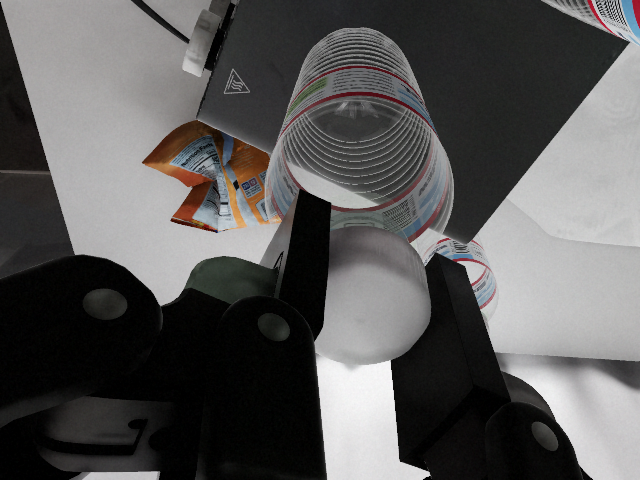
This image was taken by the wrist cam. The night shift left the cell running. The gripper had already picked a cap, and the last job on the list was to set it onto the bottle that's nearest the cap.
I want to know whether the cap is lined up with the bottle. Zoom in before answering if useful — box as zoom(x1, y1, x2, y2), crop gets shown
zoom(150, 30, 530, 410)
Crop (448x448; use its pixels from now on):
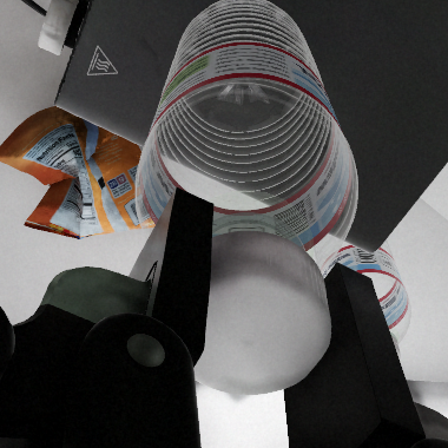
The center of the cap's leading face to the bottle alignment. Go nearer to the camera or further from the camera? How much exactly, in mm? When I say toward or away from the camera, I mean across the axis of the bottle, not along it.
Further, 14.5 mm
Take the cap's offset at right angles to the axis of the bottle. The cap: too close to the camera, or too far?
Too close
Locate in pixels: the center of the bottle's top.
(246, 268)
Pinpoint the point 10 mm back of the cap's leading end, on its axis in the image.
(247, 335)
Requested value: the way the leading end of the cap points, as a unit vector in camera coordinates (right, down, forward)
[0.05, -0.54, 0.84]
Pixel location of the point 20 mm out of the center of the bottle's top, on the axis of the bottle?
(246, 323)
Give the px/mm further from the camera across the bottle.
3.6
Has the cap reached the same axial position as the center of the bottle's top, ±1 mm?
No
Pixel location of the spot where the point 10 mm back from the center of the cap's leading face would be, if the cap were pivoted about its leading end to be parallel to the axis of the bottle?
(247, 335)
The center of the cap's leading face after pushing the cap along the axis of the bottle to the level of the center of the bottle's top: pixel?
(246, 213)
